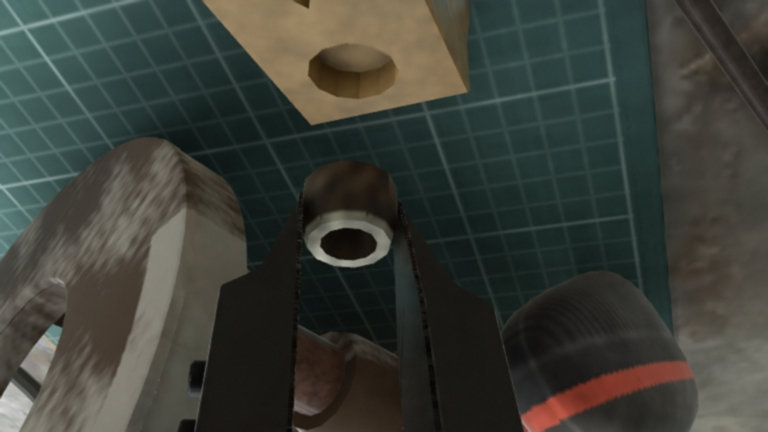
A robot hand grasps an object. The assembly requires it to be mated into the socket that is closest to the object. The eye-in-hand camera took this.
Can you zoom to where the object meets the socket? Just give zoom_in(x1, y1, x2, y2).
zoom_in(160, 0, 570, 410)
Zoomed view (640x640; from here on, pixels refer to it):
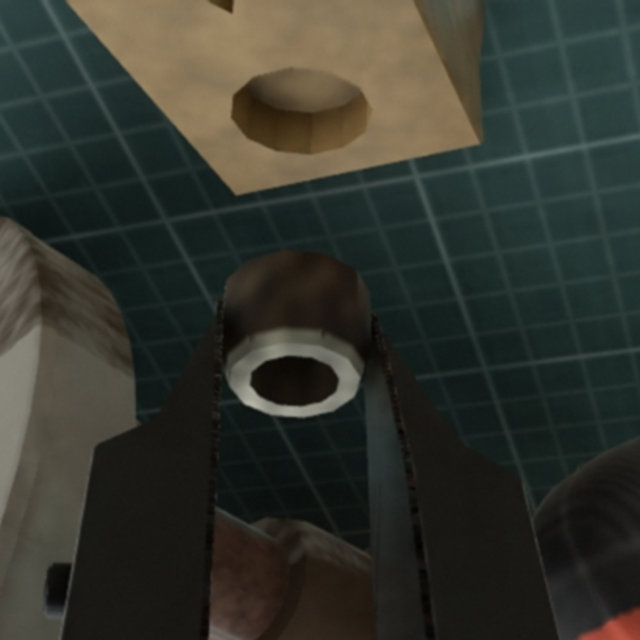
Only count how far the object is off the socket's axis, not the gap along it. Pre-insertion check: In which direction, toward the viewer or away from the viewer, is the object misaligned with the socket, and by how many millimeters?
Toward the viewer, 3 mm
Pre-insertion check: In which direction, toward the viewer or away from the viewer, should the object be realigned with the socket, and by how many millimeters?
Away from the viewer, 3 mm
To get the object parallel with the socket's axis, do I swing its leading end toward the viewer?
Yes
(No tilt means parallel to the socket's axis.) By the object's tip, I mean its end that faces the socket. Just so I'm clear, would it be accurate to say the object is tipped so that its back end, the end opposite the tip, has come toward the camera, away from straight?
Yes
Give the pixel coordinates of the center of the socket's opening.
[301, 113]
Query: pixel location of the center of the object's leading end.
[296, 298]
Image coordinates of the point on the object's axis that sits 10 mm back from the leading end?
[295, 361]
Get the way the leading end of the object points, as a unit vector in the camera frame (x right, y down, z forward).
[-0.01, -0.80, 0.60]
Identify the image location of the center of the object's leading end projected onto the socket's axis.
[295, 308]
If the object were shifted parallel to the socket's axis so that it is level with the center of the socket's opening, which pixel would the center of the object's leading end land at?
[302, 101]
